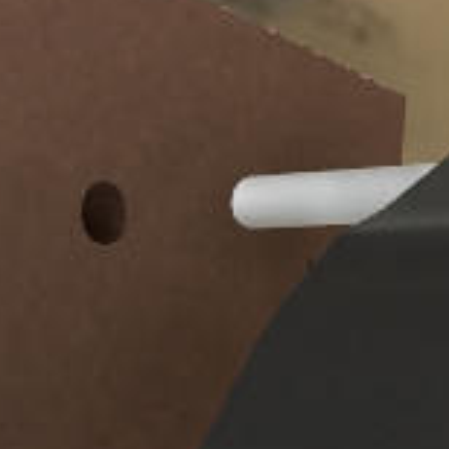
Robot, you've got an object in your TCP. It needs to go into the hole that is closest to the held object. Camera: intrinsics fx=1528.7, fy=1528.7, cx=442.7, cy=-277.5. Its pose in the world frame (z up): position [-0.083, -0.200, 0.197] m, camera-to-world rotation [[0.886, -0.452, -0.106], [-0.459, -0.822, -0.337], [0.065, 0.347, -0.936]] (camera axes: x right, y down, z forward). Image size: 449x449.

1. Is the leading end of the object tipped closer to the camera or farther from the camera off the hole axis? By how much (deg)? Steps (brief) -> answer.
If it were straight, the object would be seen about 49° from end-on
It's seen about 46° from end-on
Its rear end leans 49 - 46 = 3° closer to the camera, so its leading end points farther from the camera
Answer: Farther, 3 degrees
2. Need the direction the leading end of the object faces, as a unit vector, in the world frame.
[-0.87, 0.00, -0.50]
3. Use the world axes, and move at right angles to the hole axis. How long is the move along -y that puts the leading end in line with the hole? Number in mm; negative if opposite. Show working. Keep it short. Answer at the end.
Move down in the image ≈ -0.5 mm, along [-0.31, -0.74, 0.60]
Move farther from the camera ≈ -2.8 mm, along [0.33, -0.68, -0.66]
y: -0.5 × -0.74 + -2.8 × -0.68 = 2.3 mm
Answer: -2.3
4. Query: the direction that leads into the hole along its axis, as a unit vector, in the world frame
[-0.89, 0.00, -0.45]
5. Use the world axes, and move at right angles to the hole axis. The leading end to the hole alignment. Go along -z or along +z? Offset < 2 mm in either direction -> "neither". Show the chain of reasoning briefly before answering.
Move down in the image ≈ -0.5 mm, along [-0.31, -0.74, 0.60]
Move farther from the camera ≈ -2.8 mm, along [0.33, -0.68, -0.66]
z: -0.5 × 0.6 + -2.8 × -0.66 = 1.5 mm
Answer: neither
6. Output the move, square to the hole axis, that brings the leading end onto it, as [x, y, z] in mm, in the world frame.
[-0.8, 2.3, 1.6]
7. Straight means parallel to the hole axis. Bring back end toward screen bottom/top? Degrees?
Toward screen top, 2°
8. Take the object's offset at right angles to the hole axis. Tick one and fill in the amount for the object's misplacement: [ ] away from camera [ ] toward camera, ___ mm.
Away from camera, 2.8 mm
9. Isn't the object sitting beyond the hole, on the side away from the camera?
Yes
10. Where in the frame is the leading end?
[247, 202]
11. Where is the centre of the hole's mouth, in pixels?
[104, 213]
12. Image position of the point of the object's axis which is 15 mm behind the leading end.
[370, 194]
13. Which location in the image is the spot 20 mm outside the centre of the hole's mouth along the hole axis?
[257, 195]
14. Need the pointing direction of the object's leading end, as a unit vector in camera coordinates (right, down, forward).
[-0.80, 0.22, 0.56]
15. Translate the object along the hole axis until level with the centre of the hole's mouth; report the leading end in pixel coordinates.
[125, 216]
